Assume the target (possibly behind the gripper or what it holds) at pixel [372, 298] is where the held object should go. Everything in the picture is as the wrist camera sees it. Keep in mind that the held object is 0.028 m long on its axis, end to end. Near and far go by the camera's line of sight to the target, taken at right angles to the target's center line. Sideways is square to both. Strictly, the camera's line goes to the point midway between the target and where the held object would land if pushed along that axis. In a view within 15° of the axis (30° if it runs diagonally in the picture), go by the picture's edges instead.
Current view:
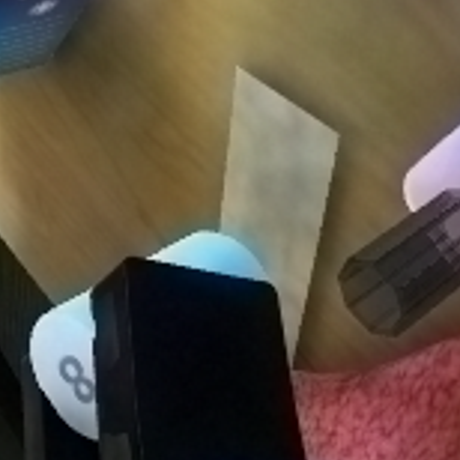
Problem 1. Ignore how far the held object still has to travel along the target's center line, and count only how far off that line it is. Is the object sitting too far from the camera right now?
Yes
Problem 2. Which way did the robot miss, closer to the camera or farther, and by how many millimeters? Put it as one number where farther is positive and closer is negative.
+2.2 mm
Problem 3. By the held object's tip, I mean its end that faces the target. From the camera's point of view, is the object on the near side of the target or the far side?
The far side.
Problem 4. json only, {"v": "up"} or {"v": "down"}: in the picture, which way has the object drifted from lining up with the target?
{"v": "up"}
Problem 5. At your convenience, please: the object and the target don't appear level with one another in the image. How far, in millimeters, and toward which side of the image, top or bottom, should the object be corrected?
Toward the bottom, 12.6 mm
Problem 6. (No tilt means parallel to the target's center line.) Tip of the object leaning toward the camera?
No
